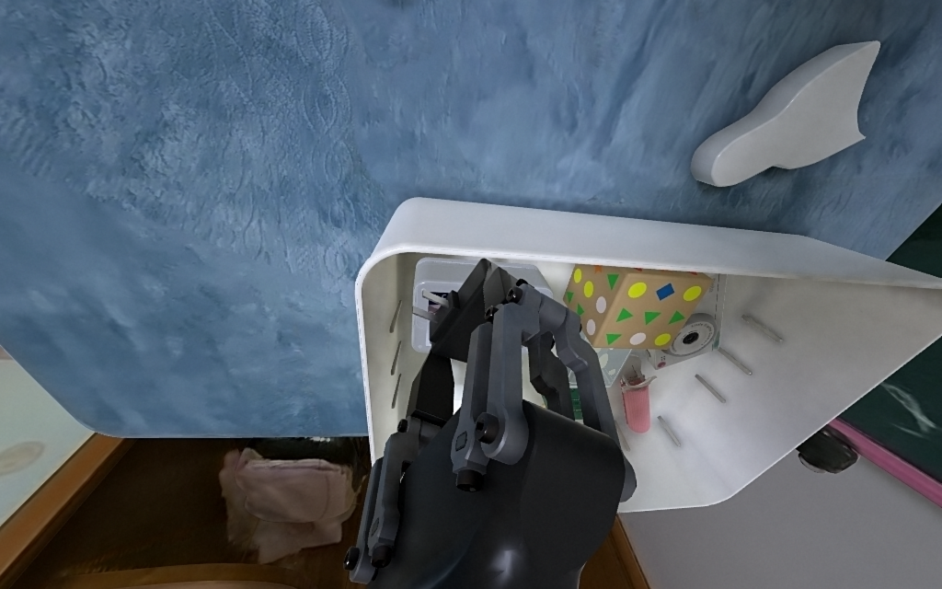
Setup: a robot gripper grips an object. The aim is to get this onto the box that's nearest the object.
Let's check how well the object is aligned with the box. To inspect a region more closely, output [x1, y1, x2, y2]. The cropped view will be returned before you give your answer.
[270, 90, 590, 410]
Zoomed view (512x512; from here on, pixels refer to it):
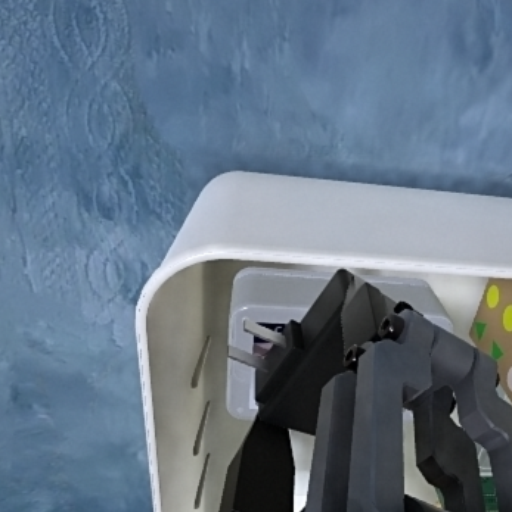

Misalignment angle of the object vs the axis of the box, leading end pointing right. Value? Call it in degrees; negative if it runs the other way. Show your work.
Leading end at (329, 342)
10 mm back along its center line: (333, 357)
If it were straight, that would be at (332, 357)
The difference has a component of 0.2 px right
At about 2.67 px/mm, that's 0.2 / 2.67 = 0.1 mm
Its rear end leans asin(0.1 / 10) = 1° that way, so its leading end points left
Answer: -1

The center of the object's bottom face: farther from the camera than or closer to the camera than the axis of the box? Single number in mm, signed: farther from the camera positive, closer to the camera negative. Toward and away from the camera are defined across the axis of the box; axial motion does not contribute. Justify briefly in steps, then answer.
Leading end at (329, 342), box at (337, 372)
Gap along the axis ≈ 2.3 mm
Pushed straight on, it lands at (328, 338)
Its miss has a component of 34.6 px closer to the camera
Scale that way ≈ 1.93 px/mm
Offset = 34.6 / 1.93 = 17.9 mm
Answer: -17.9

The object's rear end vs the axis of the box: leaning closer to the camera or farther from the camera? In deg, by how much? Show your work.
Leading end at (329, 342)
10 mm back along its center line: (333, 357)
If it were straight, that would be at (332, 357)
The difference has a component of 0.2 px farther from the camera
At about 2.09 px/mm, that's 0.2 / 2.09 = 0.1 mm
Its rear end leans asin(0.1 / 10) = 1° that way, so its leading end points closer to the camera
Answer: Farther, 1°
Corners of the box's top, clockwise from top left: (229, 304), (460, 318), (423, 425), (225, 421)
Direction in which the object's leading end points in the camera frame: [-0.12, -0.56, 0.82]
